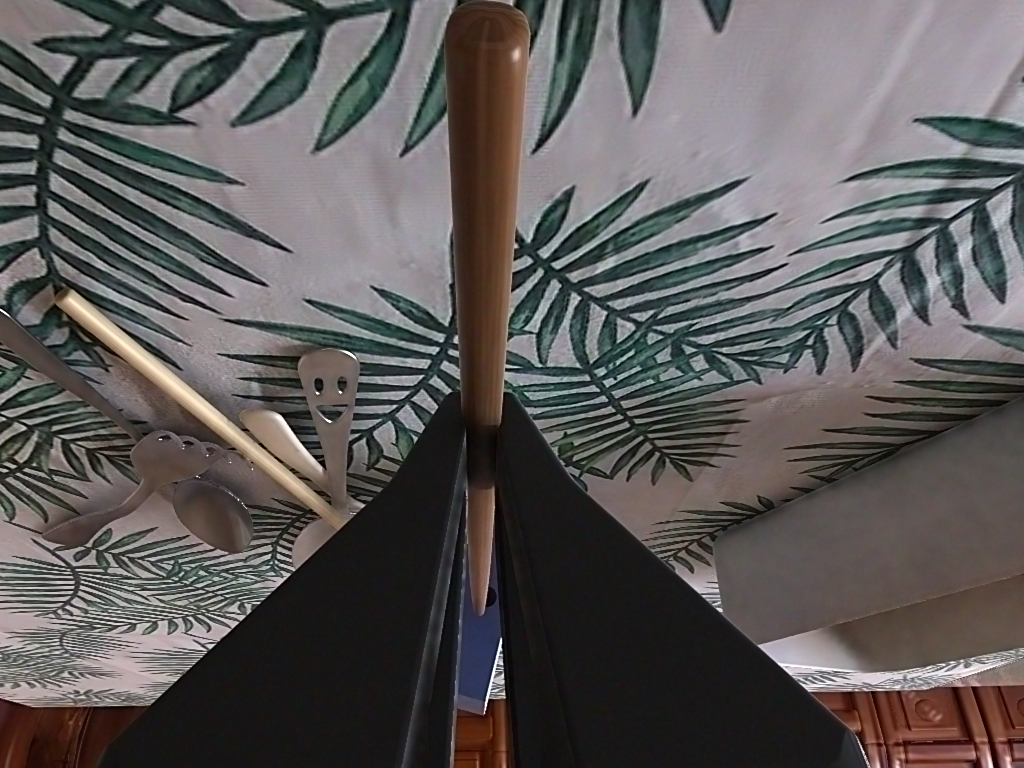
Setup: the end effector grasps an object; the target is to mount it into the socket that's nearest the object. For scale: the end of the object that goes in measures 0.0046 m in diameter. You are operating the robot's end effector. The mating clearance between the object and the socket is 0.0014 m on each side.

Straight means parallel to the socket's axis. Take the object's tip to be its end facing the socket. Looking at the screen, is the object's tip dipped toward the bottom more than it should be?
No
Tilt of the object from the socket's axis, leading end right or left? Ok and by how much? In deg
0°
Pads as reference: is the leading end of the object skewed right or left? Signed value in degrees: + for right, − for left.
0
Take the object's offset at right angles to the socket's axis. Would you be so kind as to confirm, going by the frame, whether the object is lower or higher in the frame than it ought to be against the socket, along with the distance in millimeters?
Lower, 6.2 mm
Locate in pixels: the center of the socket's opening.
(486, 596)
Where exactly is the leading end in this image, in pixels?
(478, 611)
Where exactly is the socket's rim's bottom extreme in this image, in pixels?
(485, 607)
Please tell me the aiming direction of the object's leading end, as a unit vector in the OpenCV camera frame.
[-0.04, 0.46, 0.89]
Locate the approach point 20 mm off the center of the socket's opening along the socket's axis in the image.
(487, 579)
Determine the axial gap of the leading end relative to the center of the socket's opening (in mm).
4.9 mm
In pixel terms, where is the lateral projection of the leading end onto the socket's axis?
(486, 592)
